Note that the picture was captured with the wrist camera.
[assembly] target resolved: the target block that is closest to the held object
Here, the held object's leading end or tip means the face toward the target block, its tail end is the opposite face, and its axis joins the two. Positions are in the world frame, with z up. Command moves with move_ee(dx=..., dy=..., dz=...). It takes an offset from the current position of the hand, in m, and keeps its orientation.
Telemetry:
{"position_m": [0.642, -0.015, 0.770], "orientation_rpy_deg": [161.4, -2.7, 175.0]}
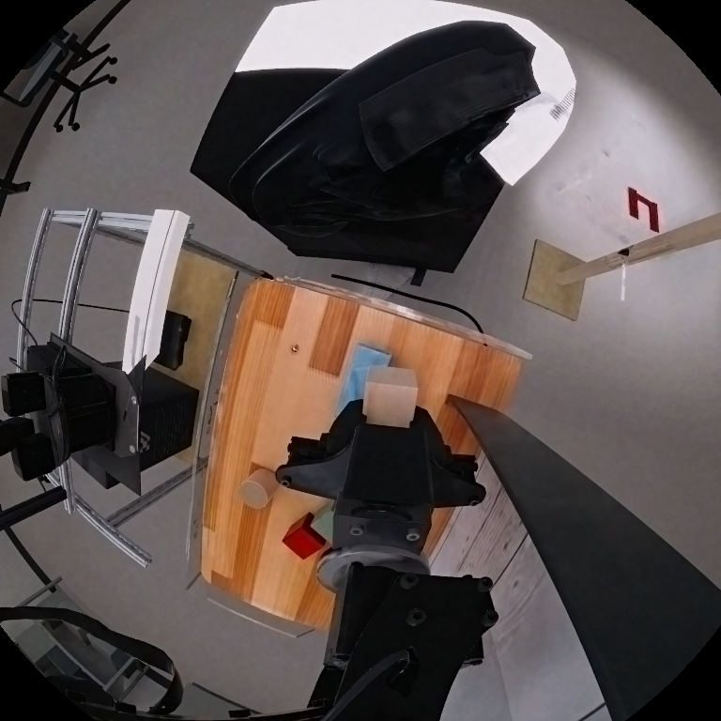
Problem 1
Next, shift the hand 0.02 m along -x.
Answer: move_ee(dx=-0.020, dy=0.000, dz=0.000)
